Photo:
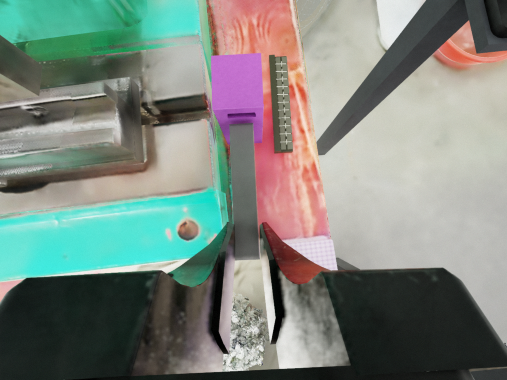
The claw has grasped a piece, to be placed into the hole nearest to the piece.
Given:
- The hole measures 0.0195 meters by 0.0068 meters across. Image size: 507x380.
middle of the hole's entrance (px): (241, 115)
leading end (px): (241, 124)
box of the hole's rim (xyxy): [226, 112, 255, 118]
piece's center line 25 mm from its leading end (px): (242, 158)
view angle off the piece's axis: 66°
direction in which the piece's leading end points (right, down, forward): [-0.05, -0.99, 0.13]
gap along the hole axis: 2 mm
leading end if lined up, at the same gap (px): (241, 118)
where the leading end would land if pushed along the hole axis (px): (241, 120)
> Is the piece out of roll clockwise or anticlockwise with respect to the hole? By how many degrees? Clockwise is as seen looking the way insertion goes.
1° anticlockwise
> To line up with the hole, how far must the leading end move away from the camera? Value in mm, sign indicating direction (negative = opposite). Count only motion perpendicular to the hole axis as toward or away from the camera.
-9
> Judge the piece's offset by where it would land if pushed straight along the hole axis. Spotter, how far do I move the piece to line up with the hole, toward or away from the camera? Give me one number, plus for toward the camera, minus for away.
+9 mm
